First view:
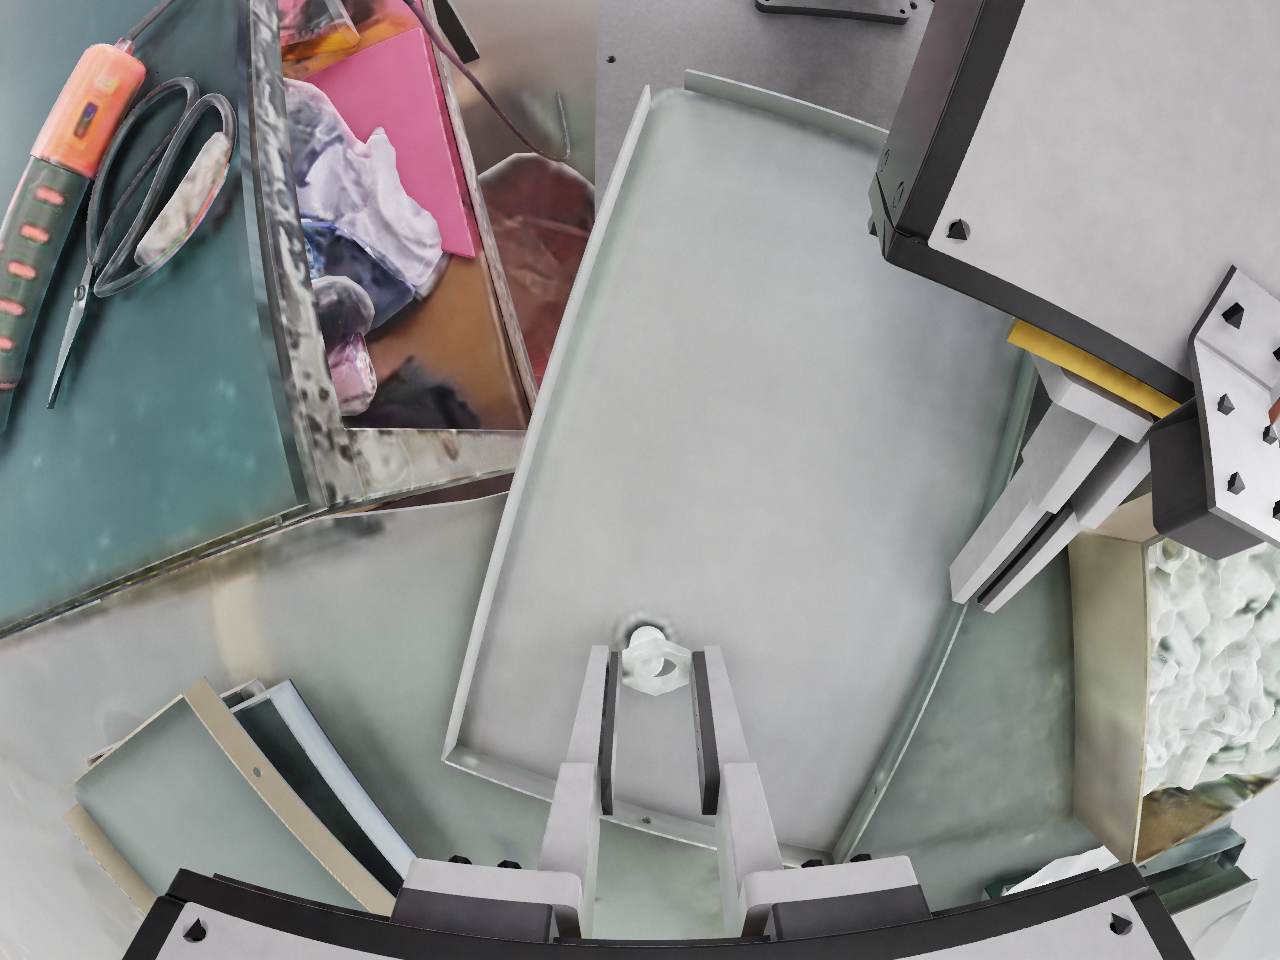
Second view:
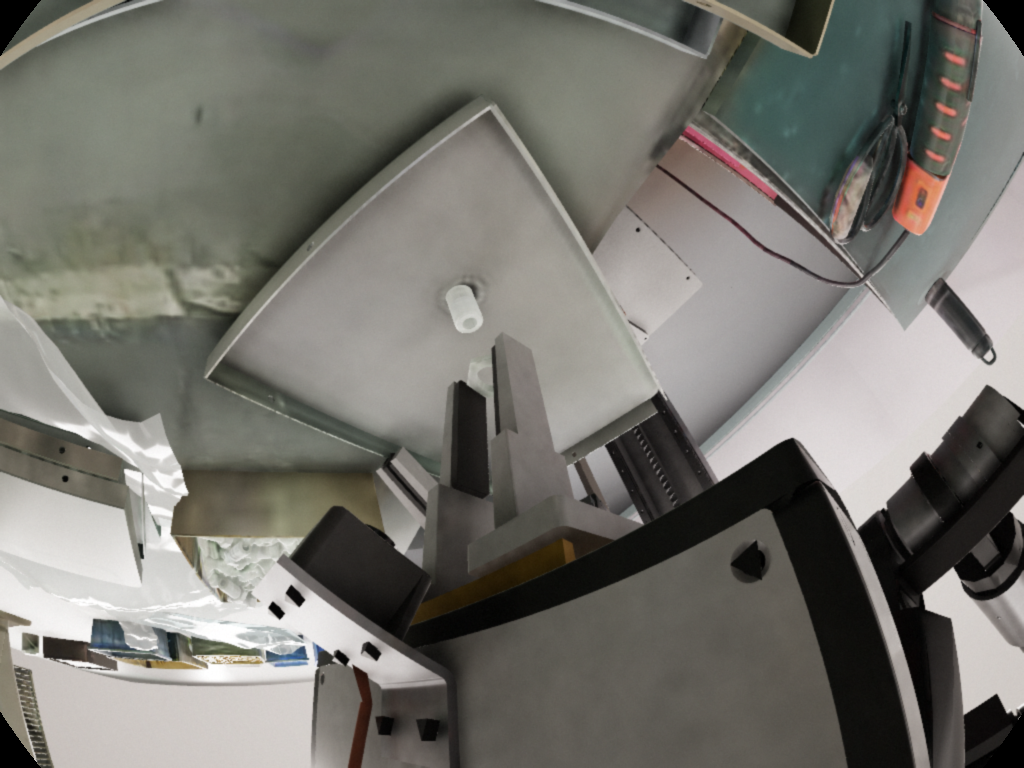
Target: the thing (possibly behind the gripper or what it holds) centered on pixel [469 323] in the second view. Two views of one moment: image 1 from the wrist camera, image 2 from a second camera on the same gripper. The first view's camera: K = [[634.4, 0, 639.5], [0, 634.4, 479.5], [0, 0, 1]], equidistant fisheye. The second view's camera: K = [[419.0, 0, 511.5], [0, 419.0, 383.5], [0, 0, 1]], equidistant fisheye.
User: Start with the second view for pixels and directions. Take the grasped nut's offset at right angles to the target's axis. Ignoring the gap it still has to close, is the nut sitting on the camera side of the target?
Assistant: No
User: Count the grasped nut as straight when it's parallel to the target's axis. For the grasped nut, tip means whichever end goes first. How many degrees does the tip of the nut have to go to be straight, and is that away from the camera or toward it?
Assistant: 18.4°, toward the camera
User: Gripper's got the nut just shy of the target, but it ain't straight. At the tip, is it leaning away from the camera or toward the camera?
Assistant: Away
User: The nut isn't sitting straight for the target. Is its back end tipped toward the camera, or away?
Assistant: Toward
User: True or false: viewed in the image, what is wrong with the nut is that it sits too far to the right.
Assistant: True
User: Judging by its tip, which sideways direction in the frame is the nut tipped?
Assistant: Right
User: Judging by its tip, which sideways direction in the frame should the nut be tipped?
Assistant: Left
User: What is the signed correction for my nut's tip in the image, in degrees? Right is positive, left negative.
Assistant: -18.5°
